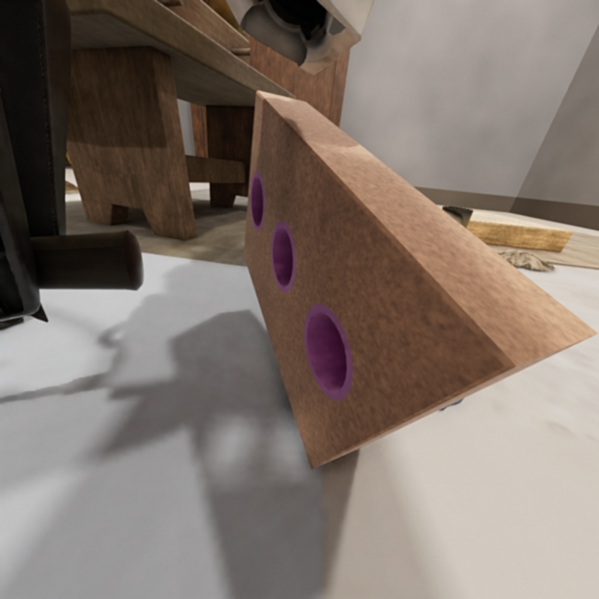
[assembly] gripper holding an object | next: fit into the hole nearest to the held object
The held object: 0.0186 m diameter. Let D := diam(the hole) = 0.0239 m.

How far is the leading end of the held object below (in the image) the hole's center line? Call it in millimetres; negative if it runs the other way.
-1.0
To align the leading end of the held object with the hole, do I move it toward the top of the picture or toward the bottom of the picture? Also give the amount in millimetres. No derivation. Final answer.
1.0 mm down
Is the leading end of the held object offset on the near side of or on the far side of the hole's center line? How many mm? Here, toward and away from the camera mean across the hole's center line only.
4.3 mm to the near side
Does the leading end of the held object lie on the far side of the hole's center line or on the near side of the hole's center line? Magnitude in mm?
4.3 mm to the near side
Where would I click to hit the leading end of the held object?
(140, 260)
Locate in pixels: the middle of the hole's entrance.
(281, 257)
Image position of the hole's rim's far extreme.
(272, 257)
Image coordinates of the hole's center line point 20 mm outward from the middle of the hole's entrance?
(232, 259)
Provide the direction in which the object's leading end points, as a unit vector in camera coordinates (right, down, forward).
[0.91, -0.10, 0.40]
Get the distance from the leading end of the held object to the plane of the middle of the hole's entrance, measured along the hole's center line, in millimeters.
48.6
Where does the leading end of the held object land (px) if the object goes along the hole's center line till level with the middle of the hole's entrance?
(285, 254)
